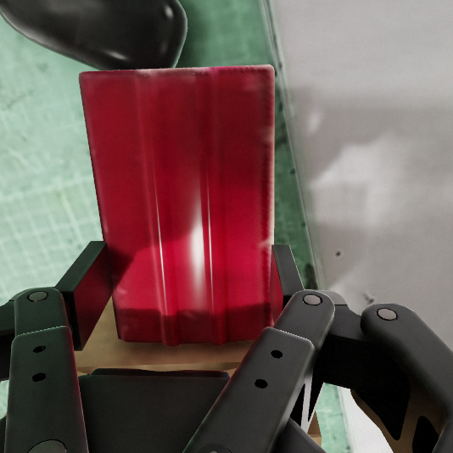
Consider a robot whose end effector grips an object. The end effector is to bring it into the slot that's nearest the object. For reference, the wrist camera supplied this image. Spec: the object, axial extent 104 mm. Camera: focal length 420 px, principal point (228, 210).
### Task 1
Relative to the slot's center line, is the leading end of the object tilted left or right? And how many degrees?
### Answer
Left, 0.8°
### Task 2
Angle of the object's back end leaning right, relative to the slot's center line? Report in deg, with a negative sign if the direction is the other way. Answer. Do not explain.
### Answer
0.8
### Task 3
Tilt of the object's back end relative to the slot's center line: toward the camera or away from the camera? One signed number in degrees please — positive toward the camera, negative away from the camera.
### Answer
-0.1
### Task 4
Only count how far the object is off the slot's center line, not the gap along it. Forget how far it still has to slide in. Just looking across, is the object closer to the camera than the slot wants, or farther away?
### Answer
farther away
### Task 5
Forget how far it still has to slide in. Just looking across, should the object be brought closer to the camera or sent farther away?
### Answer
closer
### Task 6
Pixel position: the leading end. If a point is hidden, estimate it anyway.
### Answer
(195, 343)
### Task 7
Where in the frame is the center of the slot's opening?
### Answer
(158, 371)
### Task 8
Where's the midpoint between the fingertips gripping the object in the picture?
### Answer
(192, 259)
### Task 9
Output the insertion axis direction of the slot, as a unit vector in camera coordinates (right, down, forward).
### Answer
[0.05, 0.93, 0.35]
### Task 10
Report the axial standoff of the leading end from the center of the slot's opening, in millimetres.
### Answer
2 mm
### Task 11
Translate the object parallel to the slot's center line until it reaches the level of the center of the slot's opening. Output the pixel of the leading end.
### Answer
(195, 347)
